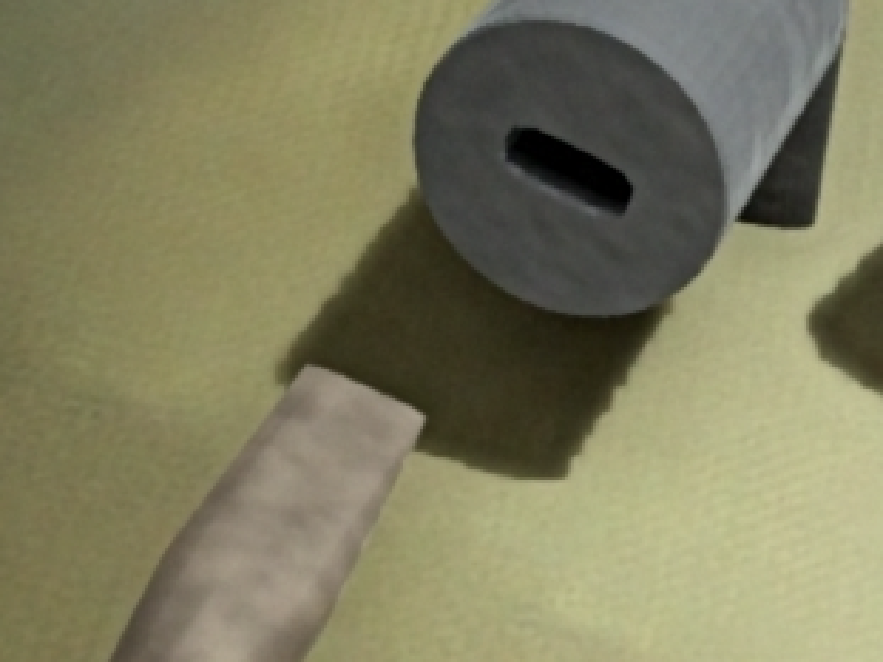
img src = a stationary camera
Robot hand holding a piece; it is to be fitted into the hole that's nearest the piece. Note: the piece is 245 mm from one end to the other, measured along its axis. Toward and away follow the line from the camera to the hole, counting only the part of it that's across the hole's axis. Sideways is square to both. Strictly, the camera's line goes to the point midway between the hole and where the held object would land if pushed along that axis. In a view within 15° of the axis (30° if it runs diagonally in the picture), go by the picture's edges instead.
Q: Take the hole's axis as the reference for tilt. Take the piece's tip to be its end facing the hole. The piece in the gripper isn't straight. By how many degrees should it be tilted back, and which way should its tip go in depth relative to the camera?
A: 2.6°, tip toward the camera

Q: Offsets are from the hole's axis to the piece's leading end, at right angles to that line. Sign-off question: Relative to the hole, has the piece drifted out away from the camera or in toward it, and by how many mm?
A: In toward the camera, 2 mm

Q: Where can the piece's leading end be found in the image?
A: [363, 397]

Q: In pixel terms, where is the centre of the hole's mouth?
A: [567, 172]

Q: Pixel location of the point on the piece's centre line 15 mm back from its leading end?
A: [263, 560]

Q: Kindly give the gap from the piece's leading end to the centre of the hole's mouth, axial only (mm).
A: 32
